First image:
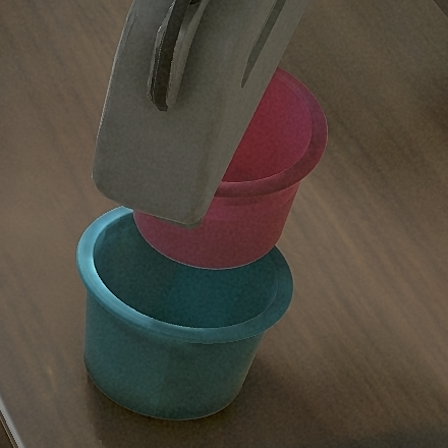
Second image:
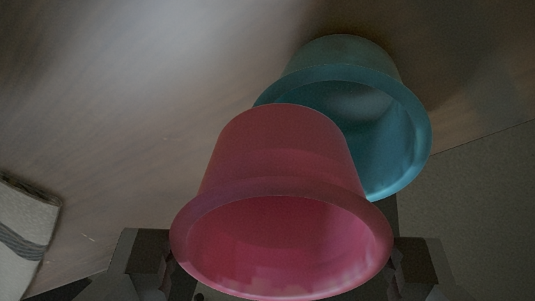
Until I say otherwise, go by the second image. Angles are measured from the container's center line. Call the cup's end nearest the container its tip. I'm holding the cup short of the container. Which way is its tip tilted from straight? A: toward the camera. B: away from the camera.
A

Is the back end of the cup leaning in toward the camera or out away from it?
away

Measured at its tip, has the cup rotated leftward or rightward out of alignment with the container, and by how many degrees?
Leftward, 8°

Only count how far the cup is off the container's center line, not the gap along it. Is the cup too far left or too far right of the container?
left
